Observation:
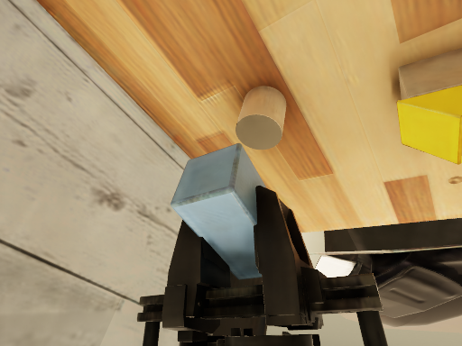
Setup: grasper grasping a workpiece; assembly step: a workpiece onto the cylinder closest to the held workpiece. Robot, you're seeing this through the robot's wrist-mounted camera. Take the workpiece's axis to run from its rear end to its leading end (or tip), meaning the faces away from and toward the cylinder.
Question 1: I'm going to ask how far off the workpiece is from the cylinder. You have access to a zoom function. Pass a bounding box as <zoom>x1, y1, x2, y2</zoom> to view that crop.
<zoom>140, 50, 360, 270</zoom>
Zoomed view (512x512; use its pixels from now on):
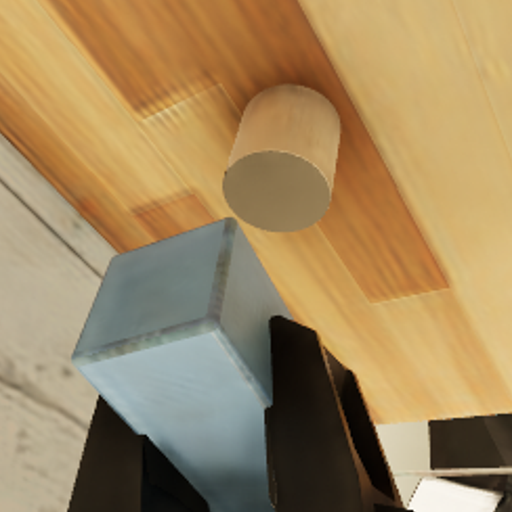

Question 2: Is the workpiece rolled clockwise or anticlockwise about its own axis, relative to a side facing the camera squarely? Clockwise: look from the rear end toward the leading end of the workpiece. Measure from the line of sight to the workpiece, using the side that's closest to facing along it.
Anticlockwise

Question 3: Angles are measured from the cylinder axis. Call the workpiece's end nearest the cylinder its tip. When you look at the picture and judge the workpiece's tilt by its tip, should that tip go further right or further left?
The tip should go further right.

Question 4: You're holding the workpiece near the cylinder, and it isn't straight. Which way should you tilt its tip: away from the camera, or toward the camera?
toward

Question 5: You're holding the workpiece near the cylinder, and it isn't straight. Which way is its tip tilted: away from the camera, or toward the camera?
away
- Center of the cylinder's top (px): (275, 194)
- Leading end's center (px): (238, 337)
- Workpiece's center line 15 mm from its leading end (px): (230, 391)
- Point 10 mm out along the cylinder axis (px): (269, 221)
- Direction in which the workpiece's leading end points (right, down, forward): [0.14, -0.66, 0.74]
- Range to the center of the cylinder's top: 16.4 cm
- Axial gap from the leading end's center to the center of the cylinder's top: 45 mm
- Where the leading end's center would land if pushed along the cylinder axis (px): (270, 198)
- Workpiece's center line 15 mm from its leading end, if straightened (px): (224, 397)
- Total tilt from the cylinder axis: 10°
